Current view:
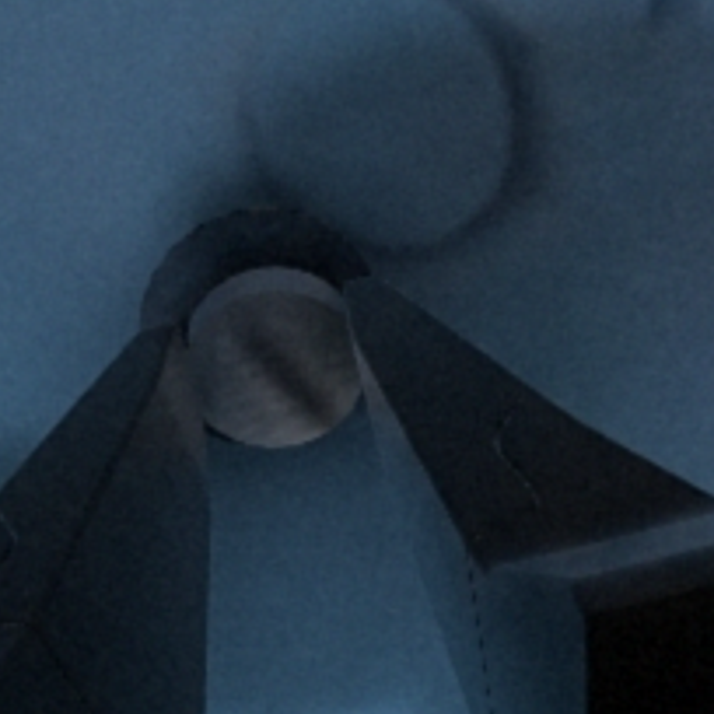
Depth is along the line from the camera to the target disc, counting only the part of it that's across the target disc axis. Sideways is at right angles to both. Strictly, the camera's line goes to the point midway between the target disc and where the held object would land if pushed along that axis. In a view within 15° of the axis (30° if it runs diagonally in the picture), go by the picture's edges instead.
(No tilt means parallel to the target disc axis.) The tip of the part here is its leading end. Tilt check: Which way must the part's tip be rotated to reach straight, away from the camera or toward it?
The tip must be rotated 6° away from the camera.

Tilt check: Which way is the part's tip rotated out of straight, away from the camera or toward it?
The tip is rotated 6° toward the camera.

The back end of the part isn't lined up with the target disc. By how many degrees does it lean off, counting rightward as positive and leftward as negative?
-11°

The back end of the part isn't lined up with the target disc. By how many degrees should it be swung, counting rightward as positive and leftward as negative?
+11°

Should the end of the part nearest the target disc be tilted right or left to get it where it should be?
left
